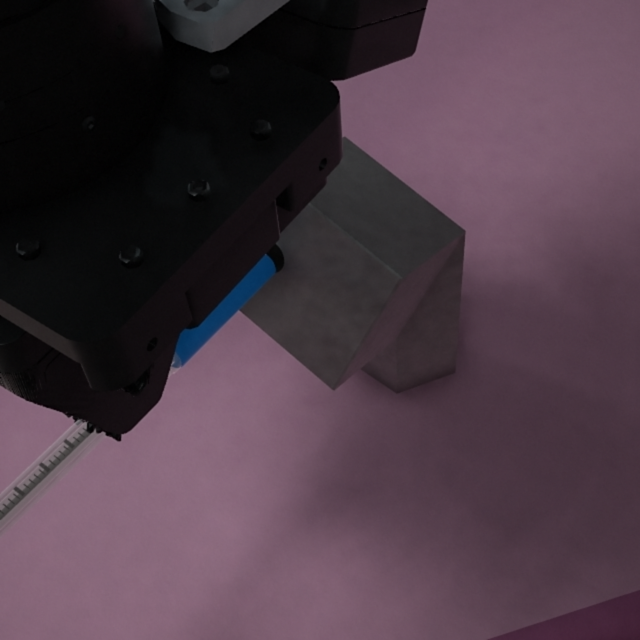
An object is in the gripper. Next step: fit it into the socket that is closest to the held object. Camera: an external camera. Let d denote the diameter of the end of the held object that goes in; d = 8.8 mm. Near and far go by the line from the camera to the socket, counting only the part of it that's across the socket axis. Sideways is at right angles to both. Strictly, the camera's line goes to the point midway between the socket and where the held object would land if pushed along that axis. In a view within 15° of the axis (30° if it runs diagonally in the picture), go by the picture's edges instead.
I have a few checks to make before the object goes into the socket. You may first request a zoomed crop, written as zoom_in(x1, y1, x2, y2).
zoom_in(180, 210, 320, 350)
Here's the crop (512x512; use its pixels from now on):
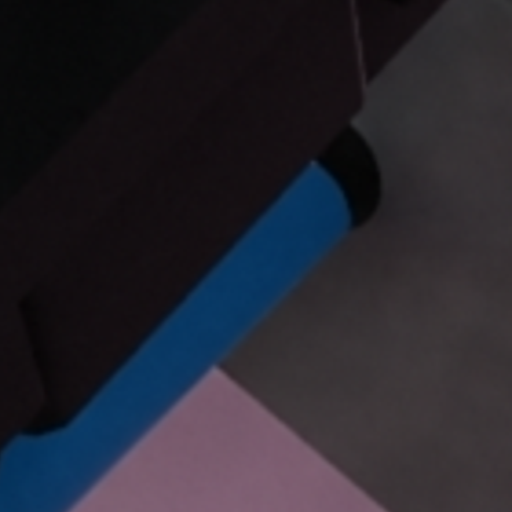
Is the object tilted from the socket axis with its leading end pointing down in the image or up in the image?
up
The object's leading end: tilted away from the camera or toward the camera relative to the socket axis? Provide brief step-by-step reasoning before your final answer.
If it were straight, the object would be seen about 43° from end-on
It's seen about 57° from end-on
Its back end leans 57 - 43 = 14° away from the camera, so its leading end points toward the camera
=> toward
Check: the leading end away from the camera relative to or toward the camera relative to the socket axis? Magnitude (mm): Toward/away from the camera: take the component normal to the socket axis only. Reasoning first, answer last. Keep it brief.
Leading end at (315, 190), socket at (328, 170)
Gap along the axis ≈ 0.9 mm
Pushed straight in, it lands at (321, 186)
Its miss has a component of 14.1 px away from the camera
Scale that way ≈ 9.7 px/mm
Offset = 14.1 / 9.7 = 1.5 mm
=> 1.5 mm away
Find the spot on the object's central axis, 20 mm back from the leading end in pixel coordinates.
(148, 350)
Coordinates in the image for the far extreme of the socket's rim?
(289, 195)
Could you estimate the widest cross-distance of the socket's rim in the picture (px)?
128
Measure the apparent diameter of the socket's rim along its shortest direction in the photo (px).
93
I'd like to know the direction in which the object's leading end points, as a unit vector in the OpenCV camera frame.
[0.58, -0.61, 0.54]
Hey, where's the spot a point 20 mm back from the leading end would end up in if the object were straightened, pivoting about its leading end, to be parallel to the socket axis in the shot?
(152, 291)
